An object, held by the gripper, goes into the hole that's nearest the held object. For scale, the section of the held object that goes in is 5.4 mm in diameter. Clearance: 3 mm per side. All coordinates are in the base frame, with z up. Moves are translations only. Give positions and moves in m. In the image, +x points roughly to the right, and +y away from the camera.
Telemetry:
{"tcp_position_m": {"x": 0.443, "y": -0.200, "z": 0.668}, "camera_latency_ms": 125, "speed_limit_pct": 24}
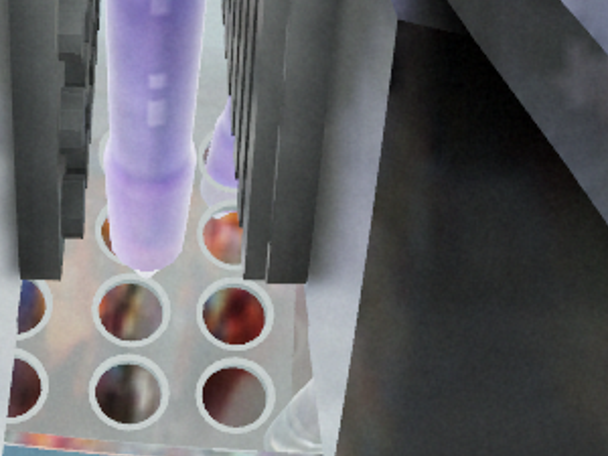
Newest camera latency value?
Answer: 125 ms
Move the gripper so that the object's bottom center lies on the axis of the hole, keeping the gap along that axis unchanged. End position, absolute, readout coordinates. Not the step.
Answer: {"x": 0.443, "y": -0.197, "z": 0.668}
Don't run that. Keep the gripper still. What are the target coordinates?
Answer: {"x": 0.443, "y": -0.200, "z": 0.668}
